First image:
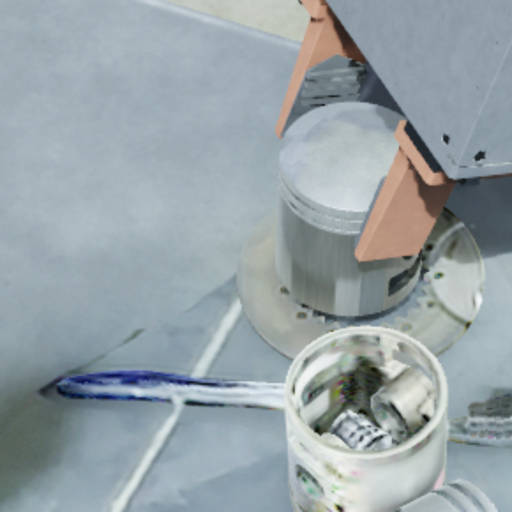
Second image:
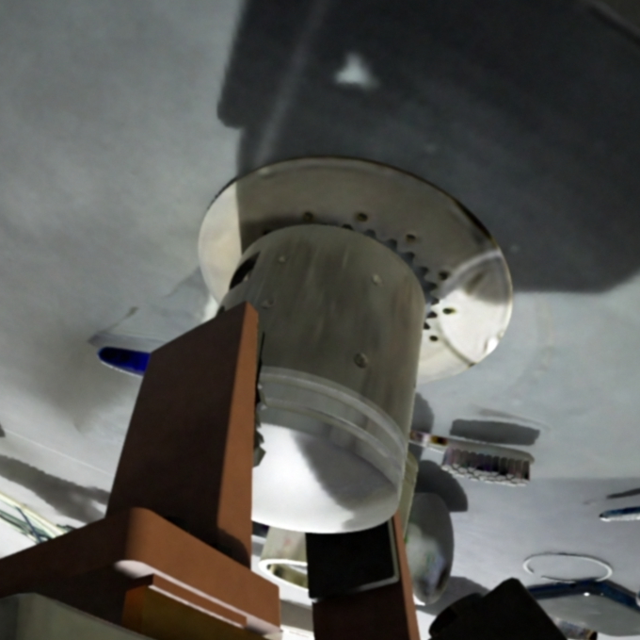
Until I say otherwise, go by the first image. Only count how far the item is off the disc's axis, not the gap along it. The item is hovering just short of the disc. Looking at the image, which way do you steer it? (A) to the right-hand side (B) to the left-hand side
A
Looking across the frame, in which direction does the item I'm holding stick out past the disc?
To the left.
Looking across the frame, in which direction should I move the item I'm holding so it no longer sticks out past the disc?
To the right.
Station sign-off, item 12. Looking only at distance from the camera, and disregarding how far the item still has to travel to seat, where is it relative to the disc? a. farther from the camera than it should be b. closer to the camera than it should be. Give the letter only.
a
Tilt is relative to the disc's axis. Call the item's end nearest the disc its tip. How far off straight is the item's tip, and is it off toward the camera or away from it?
2°, toward the camera
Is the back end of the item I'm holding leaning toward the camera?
No.
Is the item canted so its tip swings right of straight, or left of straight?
Left
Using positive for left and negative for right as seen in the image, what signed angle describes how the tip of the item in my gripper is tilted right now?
3°
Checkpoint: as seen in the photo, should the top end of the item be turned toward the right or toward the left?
left
